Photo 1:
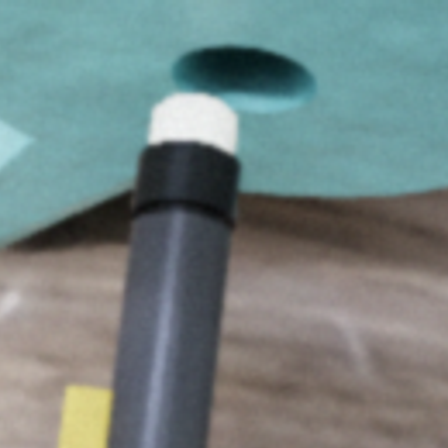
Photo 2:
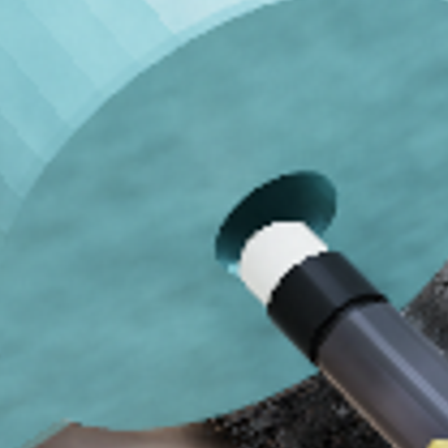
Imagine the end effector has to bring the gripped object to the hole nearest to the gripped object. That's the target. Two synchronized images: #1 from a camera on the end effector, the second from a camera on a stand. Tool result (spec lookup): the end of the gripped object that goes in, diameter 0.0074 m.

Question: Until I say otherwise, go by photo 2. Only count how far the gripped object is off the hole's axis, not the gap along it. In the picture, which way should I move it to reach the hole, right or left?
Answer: right
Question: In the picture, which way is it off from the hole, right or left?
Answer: left
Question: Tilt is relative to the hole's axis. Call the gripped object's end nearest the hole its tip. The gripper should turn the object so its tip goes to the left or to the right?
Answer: So the tip goes to the right.
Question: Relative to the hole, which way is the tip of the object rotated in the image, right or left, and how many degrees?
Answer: Left, 3 degrees
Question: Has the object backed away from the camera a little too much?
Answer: No
